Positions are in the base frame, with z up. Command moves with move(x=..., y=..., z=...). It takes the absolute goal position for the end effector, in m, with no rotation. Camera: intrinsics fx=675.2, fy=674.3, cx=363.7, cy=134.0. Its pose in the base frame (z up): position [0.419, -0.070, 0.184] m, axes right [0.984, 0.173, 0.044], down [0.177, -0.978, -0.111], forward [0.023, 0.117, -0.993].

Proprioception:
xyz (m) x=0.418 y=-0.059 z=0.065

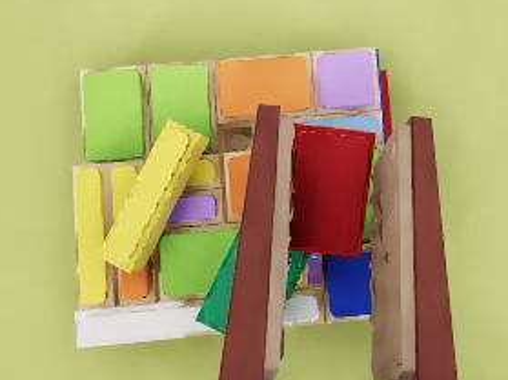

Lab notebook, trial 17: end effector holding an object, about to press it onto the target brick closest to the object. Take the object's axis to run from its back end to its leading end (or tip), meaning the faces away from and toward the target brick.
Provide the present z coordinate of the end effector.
0.065 m
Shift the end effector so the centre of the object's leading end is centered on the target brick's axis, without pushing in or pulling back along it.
move(x=0.409, y=-0.077, z=0.065)
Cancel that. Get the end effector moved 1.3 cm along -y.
move(x=0.418, y=-0.072, z=0.065)
